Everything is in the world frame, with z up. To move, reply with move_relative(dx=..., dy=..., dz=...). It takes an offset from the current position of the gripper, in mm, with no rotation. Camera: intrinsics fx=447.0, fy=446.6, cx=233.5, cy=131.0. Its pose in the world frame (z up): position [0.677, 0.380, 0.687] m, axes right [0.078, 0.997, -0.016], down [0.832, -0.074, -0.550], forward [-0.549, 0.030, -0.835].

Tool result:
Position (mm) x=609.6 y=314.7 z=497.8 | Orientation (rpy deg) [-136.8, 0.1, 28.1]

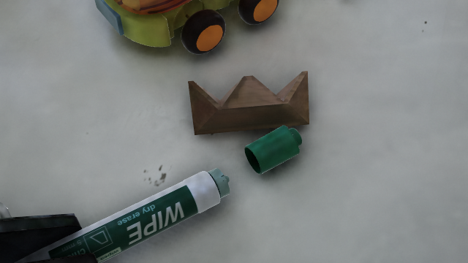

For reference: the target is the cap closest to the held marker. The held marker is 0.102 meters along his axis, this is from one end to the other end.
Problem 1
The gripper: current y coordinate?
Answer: 314.7
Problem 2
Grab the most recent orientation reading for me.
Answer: [-136.8, 0.1, 28.1]
